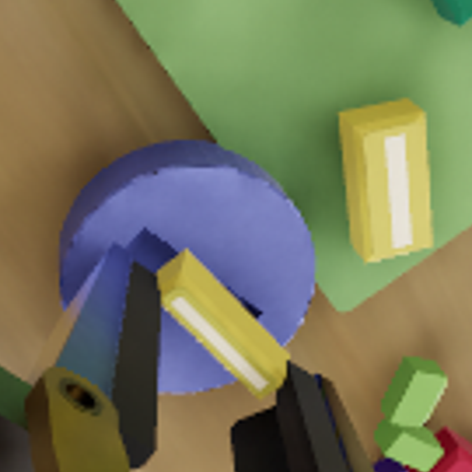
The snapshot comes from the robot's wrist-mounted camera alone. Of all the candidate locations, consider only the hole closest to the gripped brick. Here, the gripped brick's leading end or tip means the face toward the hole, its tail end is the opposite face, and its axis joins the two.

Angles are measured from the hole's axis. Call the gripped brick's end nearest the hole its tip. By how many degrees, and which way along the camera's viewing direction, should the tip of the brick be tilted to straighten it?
5° toward the camera
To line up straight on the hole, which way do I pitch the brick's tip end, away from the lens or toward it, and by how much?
Toward the lens, 5°
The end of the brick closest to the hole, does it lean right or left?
It leans right.
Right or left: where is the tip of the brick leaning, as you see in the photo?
right
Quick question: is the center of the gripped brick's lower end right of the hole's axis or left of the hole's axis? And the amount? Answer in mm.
right, 4.4 mm
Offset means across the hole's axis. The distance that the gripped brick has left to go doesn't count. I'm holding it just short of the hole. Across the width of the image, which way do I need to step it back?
To the left.
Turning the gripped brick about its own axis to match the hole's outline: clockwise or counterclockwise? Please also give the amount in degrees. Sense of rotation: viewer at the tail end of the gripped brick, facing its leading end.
counterclockwise, 6°
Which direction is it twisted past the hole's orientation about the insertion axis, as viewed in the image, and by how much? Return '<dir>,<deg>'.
clockwise,6
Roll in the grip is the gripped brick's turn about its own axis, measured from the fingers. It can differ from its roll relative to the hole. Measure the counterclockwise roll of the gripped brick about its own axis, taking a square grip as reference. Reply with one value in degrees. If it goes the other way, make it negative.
-13
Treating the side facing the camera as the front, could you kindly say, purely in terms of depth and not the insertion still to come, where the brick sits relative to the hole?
Behind it
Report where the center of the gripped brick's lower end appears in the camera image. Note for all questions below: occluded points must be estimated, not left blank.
[225, 314]
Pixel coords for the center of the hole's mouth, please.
[191, 287]
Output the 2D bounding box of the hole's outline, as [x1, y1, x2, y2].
[115, 227, 263, 342]
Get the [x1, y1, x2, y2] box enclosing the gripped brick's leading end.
[157, 248, 289, 374]
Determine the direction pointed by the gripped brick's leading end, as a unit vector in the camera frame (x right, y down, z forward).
[0.06, -0.35, 0.93]
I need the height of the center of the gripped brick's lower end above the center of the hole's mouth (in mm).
5.6 mm
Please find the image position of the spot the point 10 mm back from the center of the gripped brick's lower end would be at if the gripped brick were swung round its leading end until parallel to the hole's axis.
[235, 339]
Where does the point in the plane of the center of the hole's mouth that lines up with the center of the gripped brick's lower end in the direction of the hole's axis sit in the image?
[219, 300]
